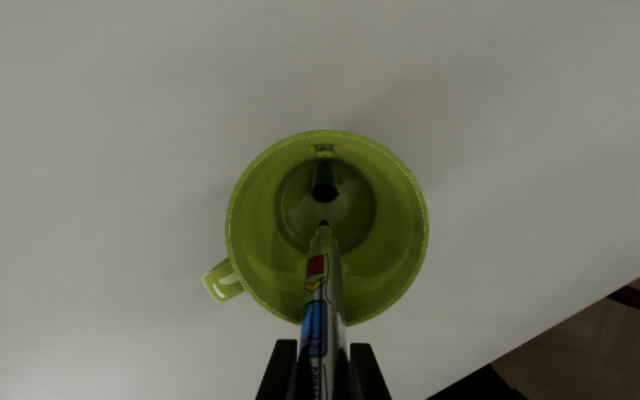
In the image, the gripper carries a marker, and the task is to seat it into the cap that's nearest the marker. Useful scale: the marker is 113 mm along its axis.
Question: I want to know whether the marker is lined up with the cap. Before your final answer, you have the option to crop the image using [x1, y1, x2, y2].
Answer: [260, 170, 380, 290]
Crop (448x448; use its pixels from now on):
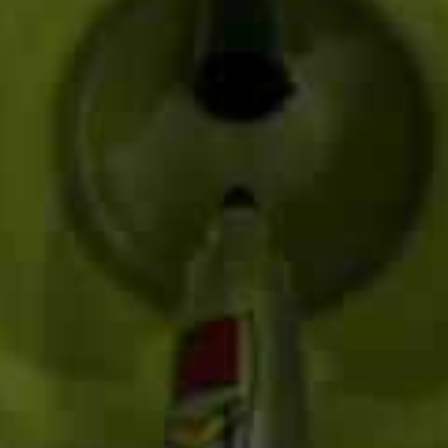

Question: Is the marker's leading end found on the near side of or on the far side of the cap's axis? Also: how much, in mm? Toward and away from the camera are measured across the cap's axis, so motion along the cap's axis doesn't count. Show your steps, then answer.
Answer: Leading end at (238, 192), cap at (240, 86)
Gap along the axis ≈ 24.5 mm
Pushed straight in, it lands at (239, 94)
Its miss has a component of 8.6 px to the far side
Scale that way ≈ 4.37 px/mm
Offset = 8.6 / 4.37 = 2.0 mm
=> far side, 2.0 mm
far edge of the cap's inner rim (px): (240, 118)
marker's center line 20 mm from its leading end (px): (238, 293)
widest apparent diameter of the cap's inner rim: 85 px
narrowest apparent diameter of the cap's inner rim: 67 px
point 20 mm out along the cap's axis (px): (239, 163)
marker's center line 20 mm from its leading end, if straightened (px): (237, 294)
